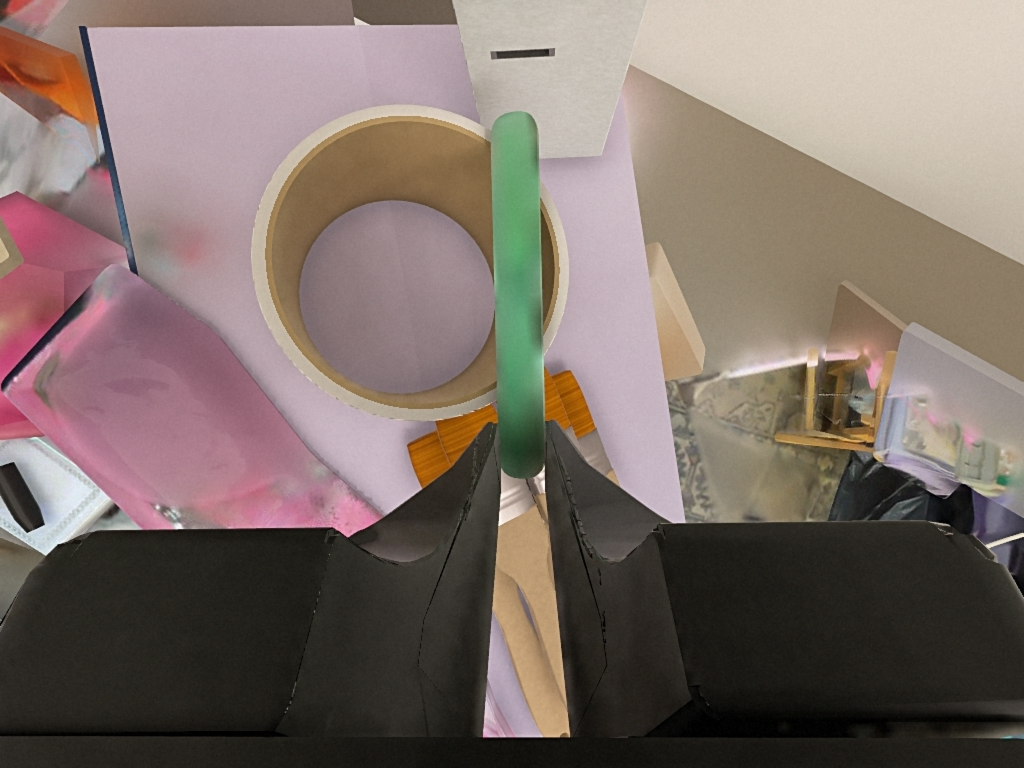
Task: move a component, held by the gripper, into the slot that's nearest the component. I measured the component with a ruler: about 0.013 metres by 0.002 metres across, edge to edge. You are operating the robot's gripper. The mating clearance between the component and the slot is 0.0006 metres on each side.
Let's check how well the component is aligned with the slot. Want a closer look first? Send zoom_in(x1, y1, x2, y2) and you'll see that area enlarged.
zoom_in(300, 0, 630, 330)
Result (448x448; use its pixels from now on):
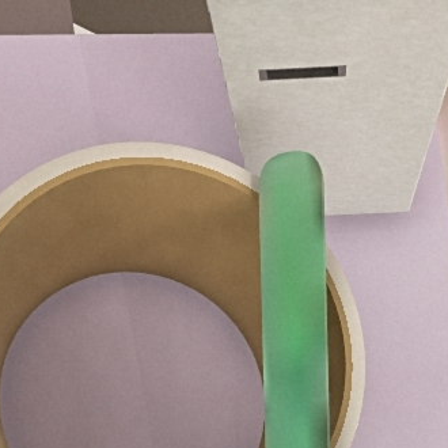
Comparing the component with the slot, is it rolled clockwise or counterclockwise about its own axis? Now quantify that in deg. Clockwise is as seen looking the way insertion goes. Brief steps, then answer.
Across its leading end, its midline runs from (267,157) to (313,150)
Matched to the slot, that would run from (266,154) to (314,152)
So it's rolled about 14° counterclockwise
Final answer: Counterclockwise, 14°
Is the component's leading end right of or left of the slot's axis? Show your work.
Leading end at (290,153), slot at (302,73)
Gap along the axis ≈ 15.9 mm
Pushed straight in, it lands at (288,72)
Its miss has a component of 14.2 px left
Scale that way ≈ 5.02 px/mm
Offset = 14.2 / 5.02 = 2.8 mm
Final answer: Left
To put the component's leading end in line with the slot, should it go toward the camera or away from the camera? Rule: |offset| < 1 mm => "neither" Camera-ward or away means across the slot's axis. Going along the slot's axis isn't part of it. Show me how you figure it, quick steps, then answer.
Leading end at (290,153), slot at (302,73)
Gap along the axis ≈ 15.9 mm
Pushed straight in, it lands at (288,72)
Its miss has a component of 1.0 px toward the camera
Scale that way ≈ 2.81 px/mm
Offset = 1.0 / 2.81 = 0.4 mm
Final answer: neither
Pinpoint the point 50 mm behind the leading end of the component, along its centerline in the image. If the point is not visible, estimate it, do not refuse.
(296,404)
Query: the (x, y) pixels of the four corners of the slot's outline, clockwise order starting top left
(266,70), (338,66), (338,75), (267,79)
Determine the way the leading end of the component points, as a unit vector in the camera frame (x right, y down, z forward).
[-0.02, -1.00, -0.03]
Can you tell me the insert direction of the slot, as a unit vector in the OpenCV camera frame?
[-0.03, -1.00, -0.03]
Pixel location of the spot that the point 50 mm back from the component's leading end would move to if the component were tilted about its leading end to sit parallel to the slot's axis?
(297,404)
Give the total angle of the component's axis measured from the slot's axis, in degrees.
0°
